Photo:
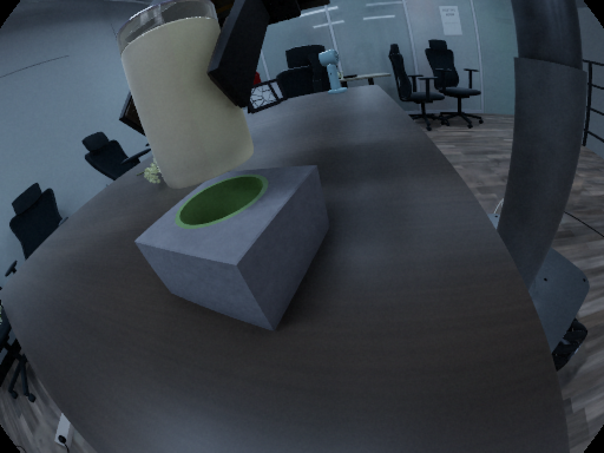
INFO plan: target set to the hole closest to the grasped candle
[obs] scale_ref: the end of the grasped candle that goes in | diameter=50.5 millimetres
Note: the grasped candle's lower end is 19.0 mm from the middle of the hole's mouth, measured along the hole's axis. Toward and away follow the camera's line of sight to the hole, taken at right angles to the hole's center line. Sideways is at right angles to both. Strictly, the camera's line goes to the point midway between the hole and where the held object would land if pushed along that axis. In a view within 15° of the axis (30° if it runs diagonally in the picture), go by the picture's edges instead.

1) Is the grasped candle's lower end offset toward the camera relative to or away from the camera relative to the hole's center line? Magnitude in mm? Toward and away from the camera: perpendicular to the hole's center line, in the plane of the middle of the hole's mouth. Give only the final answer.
Toward, 1.7 mm
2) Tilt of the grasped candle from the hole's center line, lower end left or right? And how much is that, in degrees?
Left, 1°
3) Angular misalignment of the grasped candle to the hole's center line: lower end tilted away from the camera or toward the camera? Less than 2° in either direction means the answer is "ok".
ok
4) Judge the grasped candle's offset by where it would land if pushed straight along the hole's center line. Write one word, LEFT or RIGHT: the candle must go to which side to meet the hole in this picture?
LEFT
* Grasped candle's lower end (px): [210, 167]
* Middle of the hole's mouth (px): [220, 197]
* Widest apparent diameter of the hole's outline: 90 px
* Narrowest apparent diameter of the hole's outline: 33 px
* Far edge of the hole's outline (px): [214, 184]
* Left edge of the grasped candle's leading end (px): [168, 185]
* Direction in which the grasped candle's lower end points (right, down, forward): [0.22, 0.81, 0.54]
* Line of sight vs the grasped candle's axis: 77°
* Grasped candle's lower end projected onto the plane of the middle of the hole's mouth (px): [223, 197]
